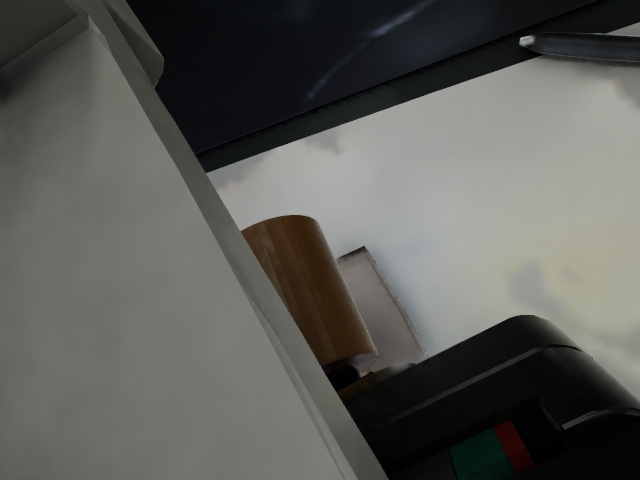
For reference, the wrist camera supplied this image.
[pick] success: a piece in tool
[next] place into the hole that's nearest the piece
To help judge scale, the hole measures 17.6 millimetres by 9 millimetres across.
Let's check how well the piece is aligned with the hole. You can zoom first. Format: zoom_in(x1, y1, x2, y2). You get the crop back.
zoom_in(210, 290, 400, 480)
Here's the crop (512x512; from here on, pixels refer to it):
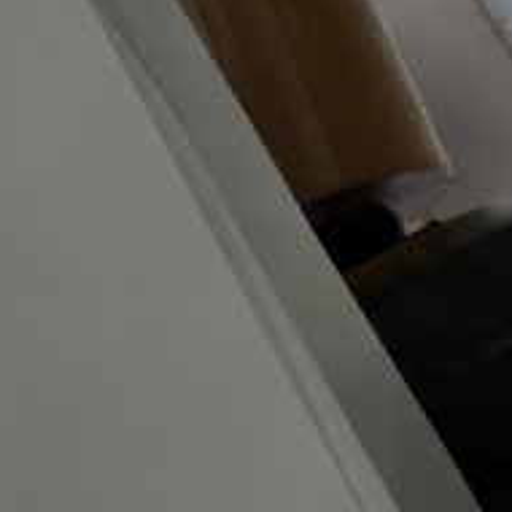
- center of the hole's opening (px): x=300, y=246
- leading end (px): x=336, y=233
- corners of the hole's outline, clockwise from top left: x=200, y=283, x=372, y=200, x=395, y=211, x=233, y=290
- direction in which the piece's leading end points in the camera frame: [-0.40, -0.84, 0.38]
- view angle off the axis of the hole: 78 degrees
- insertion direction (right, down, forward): [-0.37, -0.83, 0.42]
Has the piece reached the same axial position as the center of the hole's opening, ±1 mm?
yes
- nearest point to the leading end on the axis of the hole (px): x=302, y=252
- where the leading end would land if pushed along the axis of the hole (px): x=333, y=227
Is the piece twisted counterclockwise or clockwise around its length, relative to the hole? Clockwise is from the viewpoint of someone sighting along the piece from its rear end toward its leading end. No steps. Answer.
counterclockwise
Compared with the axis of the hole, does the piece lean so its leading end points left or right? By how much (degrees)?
1 degree left
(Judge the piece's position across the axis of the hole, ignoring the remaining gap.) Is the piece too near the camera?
Yes
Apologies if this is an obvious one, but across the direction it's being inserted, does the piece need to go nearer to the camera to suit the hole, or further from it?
further
